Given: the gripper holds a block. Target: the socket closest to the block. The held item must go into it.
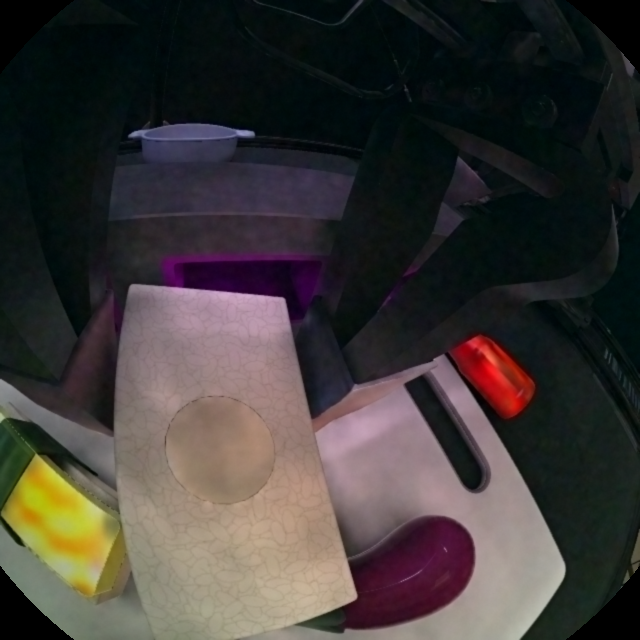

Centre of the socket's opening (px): (247, 295)
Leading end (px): (204, 315)
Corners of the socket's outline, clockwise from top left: (173, 263), (323, 260), (304, 319), (182, 327)
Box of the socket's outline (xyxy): [173, 260, 323, 327]
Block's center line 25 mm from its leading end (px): (209, 409)
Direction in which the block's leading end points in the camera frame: [-0.23, -0.84, 0.50]
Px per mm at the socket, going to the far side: 2.4
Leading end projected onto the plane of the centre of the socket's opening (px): (203, 290)

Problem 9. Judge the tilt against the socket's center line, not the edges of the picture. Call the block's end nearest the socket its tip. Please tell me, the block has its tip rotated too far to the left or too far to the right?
Too far to the right.

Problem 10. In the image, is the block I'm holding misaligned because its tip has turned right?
Yes

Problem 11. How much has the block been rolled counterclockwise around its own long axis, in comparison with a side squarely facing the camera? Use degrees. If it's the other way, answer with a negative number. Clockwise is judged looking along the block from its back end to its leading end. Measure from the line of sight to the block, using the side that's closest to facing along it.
-7

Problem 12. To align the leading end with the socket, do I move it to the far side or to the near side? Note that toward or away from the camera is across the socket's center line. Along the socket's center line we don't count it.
Far side

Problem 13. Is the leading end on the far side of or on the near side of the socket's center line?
Near side

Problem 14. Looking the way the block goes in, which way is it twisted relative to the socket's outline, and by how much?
Clockwise, 10°

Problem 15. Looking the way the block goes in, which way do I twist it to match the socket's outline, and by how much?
Counterclockwise, 10°

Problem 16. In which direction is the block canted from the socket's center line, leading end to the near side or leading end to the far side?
Near side

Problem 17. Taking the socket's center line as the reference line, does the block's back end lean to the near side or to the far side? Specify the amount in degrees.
8° to the far side
